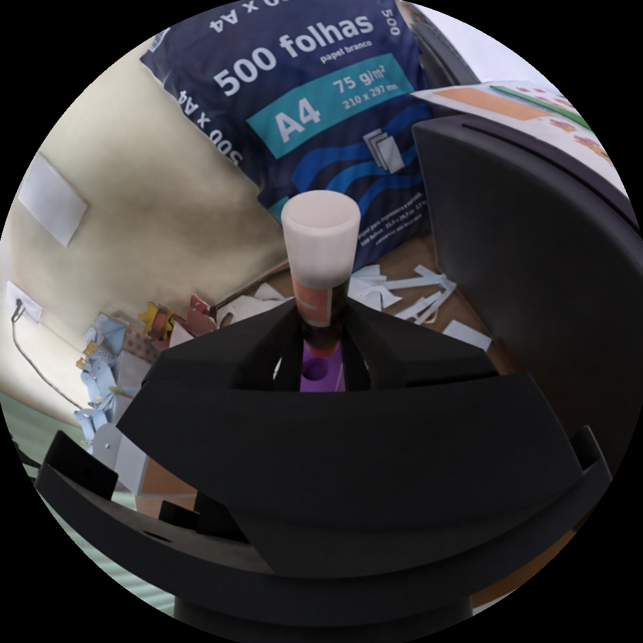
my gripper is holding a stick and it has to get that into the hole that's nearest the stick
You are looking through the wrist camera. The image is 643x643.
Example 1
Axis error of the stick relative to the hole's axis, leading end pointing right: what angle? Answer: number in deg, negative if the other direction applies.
-0.2
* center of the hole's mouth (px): (314, 366)
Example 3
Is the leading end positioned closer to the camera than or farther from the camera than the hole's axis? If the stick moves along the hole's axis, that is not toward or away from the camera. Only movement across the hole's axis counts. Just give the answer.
farther
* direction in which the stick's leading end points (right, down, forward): [0.01, 0.46, 0.89]
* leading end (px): (322, 344)
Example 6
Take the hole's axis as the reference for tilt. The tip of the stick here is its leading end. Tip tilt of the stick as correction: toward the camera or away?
As correction, the tip should be tilted 4.4° toward the camera.
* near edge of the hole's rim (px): (315, 380)
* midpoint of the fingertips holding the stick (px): (321, 307)
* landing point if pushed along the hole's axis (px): (322, 363)
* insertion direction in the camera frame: [0.02, 0.53, 0.85]
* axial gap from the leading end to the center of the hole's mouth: 28 mm
